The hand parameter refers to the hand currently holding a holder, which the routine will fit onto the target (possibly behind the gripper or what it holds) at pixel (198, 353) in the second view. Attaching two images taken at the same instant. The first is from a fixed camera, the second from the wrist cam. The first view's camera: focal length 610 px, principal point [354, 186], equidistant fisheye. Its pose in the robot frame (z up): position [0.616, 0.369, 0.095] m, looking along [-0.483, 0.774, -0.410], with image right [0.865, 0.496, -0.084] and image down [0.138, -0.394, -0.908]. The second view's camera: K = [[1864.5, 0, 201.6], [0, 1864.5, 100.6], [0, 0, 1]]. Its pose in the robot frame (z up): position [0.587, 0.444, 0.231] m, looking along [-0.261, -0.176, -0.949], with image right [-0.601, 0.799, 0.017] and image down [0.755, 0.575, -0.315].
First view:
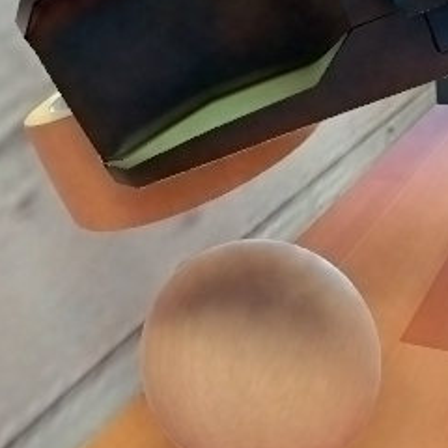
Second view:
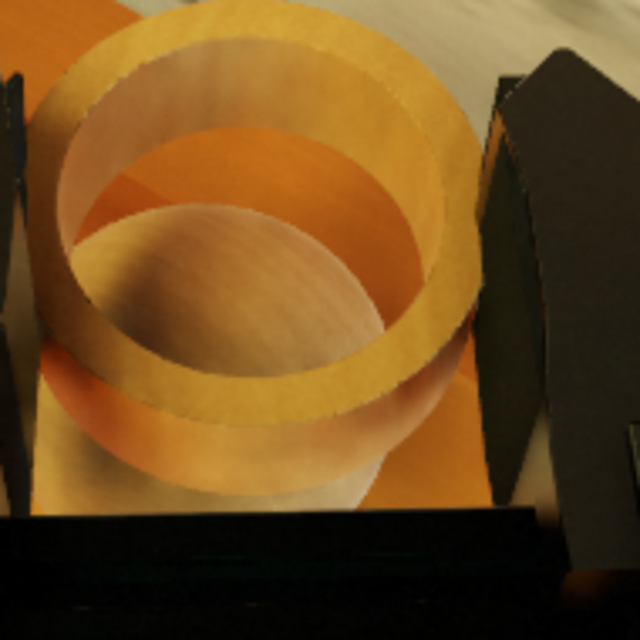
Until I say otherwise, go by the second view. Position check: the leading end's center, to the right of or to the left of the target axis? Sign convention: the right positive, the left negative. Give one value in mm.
4.1

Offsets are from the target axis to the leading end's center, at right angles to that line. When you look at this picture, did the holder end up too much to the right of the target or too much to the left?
right

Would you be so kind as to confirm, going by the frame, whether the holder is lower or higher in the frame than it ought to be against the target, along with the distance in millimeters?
Higher, 3.7 mm

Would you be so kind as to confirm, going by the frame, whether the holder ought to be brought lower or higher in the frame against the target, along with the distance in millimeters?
Lower, 3.7 mm

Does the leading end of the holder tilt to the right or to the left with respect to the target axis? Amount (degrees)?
1° right

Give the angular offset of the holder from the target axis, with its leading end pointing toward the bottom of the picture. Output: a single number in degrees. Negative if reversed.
13

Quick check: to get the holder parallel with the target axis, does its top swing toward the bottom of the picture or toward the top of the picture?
down

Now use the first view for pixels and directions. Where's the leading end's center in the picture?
[195, 152]

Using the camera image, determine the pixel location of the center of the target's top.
[236, 258]

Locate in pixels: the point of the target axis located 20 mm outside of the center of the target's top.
[213, 133]

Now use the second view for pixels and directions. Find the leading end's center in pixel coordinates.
[246, 279]

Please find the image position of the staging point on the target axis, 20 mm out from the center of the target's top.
[202, 311]

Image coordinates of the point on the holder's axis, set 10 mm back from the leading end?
[249, 227]

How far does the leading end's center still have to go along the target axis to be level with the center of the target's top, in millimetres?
16.1 mm

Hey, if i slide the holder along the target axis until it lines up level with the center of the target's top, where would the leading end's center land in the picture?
[239, 316]

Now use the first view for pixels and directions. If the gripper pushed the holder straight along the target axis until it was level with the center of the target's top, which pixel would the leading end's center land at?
[214, 247]

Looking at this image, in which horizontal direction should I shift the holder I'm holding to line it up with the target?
To the right.

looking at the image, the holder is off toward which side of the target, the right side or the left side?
the left side
